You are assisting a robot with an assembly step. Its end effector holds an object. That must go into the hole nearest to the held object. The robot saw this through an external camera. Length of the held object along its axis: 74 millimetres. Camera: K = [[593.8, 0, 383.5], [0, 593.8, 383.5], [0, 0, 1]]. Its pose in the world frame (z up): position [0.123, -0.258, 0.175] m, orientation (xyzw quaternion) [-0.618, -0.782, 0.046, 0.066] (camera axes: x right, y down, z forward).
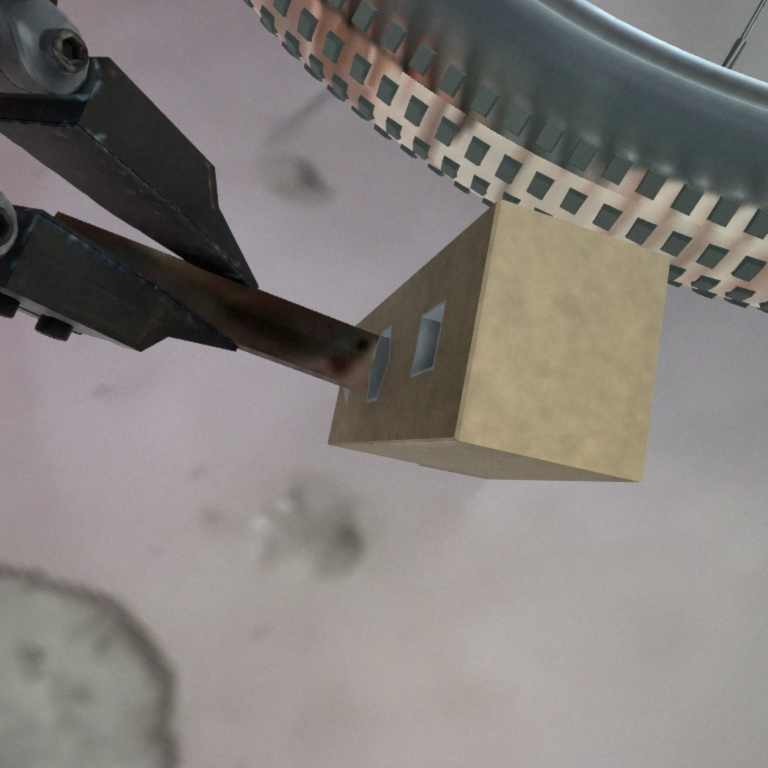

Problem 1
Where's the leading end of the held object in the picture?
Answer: (368, 364)

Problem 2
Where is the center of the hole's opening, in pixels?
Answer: (378, 365)

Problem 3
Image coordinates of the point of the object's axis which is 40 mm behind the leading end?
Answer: (202, 308)

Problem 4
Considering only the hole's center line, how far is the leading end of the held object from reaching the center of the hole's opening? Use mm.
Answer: 3 mm

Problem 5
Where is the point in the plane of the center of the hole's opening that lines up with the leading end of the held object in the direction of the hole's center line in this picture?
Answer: (378, 367)

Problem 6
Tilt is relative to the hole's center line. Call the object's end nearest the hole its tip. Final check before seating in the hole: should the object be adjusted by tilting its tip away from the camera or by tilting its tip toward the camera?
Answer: It should be adjusted by tilting its tip 3° away from the camera.

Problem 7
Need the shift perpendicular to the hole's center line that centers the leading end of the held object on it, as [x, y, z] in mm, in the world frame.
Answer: [-0.5, 0.0, 0.0]

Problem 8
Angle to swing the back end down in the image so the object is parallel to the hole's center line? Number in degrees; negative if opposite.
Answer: +4

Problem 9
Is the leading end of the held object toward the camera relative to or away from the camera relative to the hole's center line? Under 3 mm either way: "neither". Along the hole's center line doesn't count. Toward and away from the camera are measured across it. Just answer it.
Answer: neither

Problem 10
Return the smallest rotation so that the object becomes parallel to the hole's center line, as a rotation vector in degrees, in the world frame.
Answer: [-2, 1, 5]

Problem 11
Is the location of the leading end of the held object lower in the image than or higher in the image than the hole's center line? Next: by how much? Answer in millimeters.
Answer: 0 mm

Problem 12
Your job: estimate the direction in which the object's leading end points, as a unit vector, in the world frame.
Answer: [0.05, 0.98, -0.20]
